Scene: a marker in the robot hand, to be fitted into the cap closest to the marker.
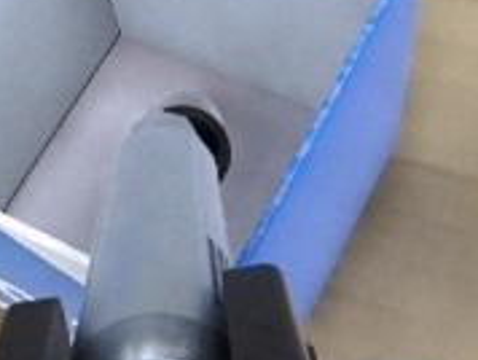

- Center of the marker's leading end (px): (163, 146)
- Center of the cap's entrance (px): (181, 154)
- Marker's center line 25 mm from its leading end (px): (162, 180)
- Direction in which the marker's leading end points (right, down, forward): [-0.01, -0.20, 0.98]
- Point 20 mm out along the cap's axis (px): (181, 173)
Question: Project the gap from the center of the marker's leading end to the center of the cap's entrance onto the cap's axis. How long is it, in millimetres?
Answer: Can't tell exactly from nearly end-on: probably 0 to 23 mm. A side view would settle it.
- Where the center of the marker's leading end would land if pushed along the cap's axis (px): (164, 140)
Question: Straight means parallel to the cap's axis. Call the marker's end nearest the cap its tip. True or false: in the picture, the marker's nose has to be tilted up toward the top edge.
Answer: False
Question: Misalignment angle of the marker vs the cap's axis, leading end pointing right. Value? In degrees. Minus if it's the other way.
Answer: -0.9
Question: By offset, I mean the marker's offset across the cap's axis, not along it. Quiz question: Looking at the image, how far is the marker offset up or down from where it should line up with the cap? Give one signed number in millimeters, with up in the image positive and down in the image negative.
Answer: +3 mm
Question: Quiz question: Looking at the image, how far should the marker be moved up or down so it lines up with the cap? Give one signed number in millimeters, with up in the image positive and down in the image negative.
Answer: -3 mm
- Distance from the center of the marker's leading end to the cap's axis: 5 mm
